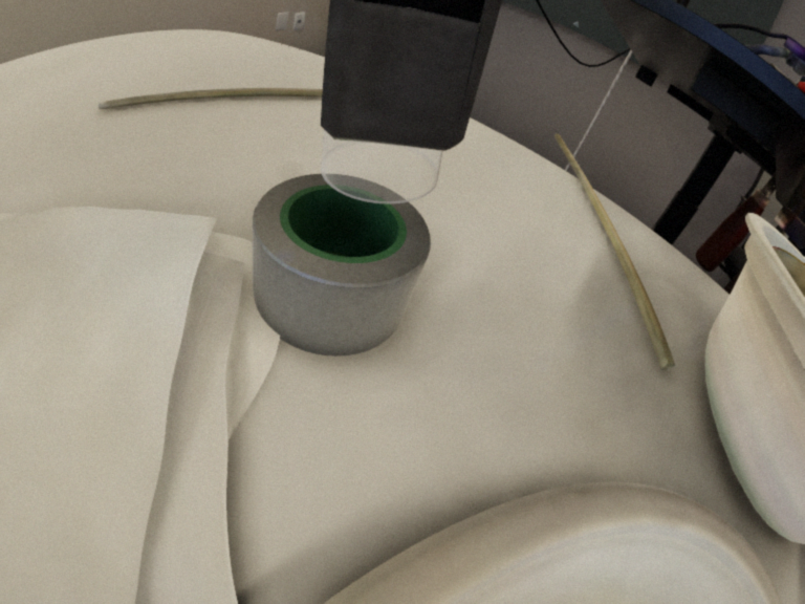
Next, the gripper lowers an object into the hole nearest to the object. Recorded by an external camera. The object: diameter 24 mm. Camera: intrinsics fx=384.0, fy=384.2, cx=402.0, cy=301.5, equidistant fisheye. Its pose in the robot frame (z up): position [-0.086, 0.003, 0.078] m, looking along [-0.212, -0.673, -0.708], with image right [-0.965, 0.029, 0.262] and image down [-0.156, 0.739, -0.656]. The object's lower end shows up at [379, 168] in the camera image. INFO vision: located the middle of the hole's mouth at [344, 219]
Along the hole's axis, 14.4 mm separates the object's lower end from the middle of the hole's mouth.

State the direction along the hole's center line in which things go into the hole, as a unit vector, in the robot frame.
[0.00, 0.00, -1.00]
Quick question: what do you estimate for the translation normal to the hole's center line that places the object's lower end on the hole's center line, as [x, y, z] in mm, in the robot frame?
[4.9, -0.3, 0.0]
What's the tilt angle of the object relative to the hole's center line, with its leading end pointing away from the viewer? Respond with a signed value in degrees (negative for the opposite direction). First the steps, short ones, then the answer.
If it were straight, the object would be seen about 63° from end-on
It's seen about 58° from end-on
Its top leans 63 - 58 = 5° toward the viewer, so its leading end points away from the viewer
Final answer: 5
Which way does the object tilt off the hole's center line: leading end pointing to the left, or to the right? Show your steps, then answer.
Leading end at [379, 168]
10 mm back along its center line: [385, 125]
If it were straight, that would be at [392, 125]
The difference has a component of 6.2 px to the left
At about 5.25 px/mm, that's 6.2 / 5.25 = 1.2 mm
Its top leans asin(1.2 / 10) = 7° that way, so its leading end points to the right
Final answer: right
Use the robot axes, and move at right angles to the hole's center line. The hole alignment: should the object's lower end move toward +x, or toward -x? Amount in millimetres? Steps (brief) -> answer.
Move to the right ≈ -4.9 mm, along [-1.00, 0.07, 0.00]
Move away from the viewer ≈ 0.0 mm, along [-0.07, -1.00, 0.00]
x: -4.9 × -1.0 + 0.0 × -0.07 = 4.9 mm
Final answer: 4.9 mm +x
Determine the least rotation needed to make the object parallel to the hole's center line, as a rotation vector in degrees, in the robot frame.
[4, -7, 0]
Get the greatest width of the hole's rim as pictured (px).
112
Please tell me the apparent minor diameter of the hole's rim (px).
66
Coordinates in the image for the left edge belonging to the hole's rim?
[290, 207]
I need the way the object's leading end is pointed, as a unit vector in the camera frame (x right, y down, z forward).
[-0.14, 0.62, 0.77]
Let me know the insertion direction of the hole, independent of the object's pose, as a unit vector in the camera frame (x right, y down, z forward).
[-0.26, 0.66, 0.71]
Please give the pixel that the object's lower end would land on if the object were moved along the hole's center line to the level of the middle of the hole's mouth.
[365, 223]
